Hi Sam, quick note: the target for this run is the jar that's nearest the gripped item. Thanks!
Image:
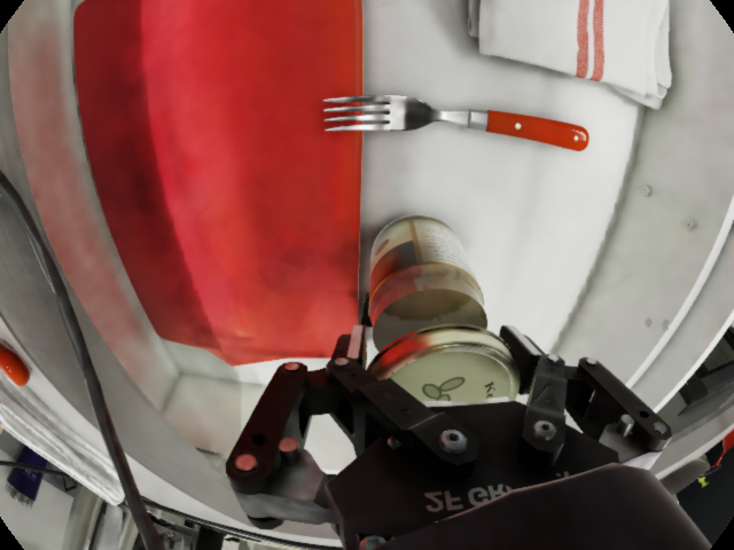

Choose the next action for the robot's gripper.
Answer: Swing the gripped item's back end 2° to the left and 10° further from the camera, pivoting on its leading end. Shift the gripped item 4 mm further from the camera. Then guide it straight on.
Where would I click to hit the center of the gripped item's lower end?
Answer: (440, 387)
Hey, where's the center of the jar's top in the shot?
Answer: (430, 334)
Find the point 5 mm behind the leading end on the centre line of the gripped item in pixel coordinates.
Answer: (442, 395)
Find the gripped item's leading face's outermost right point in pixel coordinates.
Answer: (515, 369)
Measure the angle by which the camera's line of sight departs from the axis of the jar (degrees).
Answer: 48
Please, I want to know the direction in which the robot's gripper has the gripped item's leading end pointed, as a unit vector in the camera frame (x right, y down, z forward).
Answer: [0.03, -0.43, 0.90]
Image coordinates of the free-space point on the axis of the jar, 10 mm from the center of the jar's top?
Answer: (433, 347)
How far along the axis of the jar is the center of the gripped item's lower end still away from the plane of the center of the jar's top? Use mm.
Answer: 39 mm
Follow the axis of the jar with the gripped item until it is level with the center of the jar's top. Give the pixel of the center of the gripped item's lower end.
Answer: (431, 329)
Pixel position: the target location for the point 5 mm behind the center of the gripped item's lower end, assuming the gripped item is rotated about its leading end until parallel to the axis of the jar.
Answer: (442, 396)
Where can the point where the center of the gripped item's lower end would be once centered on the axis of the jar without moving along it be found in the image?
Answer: (439, 392)
